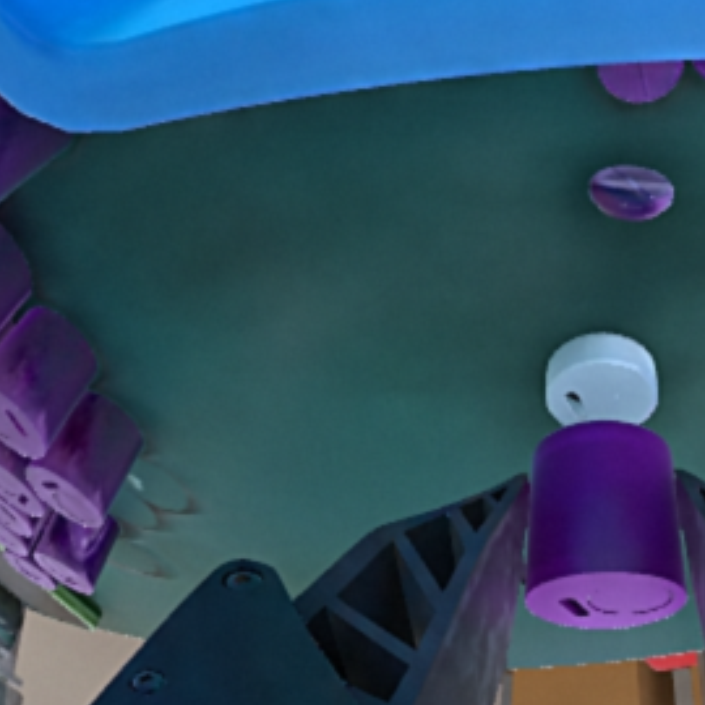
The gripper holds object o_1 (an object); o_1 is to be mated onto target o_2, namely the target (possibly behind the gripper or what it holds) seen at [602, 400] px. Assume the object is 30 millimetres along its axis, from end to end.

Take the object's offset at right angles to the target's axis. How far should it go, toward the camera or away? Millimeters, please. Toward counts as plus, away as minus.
+5.1 mm

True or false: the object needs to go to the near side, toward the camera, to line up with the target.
True

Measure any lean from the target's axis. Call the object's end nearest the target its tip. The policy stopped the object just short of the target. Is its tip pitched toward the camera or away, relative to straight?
Its tip is pitched toward the camera.

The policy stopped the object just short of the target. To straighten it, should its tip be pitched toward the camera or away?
Its tip should be pitched away from the camera.

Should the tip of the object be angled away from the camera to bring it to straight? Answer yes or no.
yes
